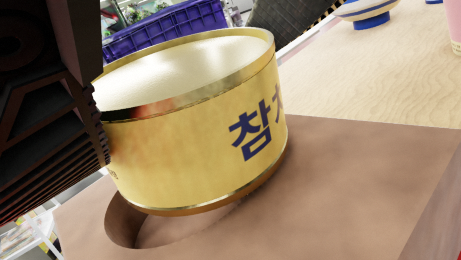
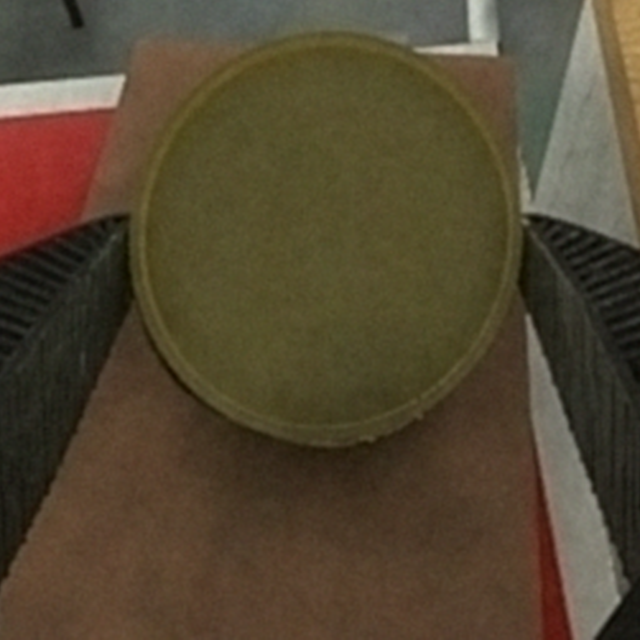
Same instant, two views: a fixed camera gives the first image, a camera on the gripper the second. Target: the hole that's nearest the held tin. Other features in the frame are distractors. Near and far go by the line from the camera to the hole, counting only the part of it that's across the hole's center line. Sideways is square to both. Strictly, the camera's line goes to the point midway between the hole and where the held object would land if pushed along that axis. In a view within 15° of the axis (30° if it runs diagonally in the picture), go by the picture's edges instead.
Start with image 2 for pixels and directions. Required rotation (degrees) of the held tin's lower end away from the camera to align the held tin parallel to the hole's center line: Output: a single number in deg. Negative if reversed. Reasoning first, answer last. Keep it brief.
If it were straight, the held tin would be seen about 21° from end-on
It's seen about 12° from end-on
Its tail end leans 21 - 12 = 9° nearer to the camera, so its lower end points further from the camera
So: -9

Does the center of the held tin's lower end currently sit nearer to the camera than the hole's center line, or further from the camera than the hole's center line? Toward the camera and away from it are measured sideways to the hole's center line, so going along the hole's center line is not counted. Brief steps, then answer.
Image 2: lower end at (334, 254), hole at (292, 246)
Image 1: lower end at (202, 147), hole at (185, 173)
Let g be the gap along the axis, d the offset away from image 2's camera, and s the offset to the right in image 2
s ≈ 9.1 mm
In image 2 it looks -4.4 mm out along the axis: 0.38 g + 0.92 d - 0.05 s = -4.4
In image 1 it looks 6.3 mm out along the axis: 0.88 g + 0.38 d + 0.28 s = 6.3
Solving: g = 7.4 mm, d = -7.4 mm
So: Nearer
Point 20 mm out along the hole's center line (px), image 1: (164, 136)
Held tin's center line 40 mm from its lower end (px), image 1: (170, 59)
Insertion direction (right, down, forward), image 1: [0.36, 0.84, 0.41]
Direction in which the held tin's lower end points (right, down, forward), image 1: [0.23, 0.83, 0.51]
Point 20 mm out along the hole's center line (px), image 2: (283, 211)
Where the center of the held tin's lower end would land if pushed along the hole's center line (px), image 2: (336, 266)
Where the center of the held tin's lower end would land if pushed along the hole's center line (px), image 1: (209, 161)
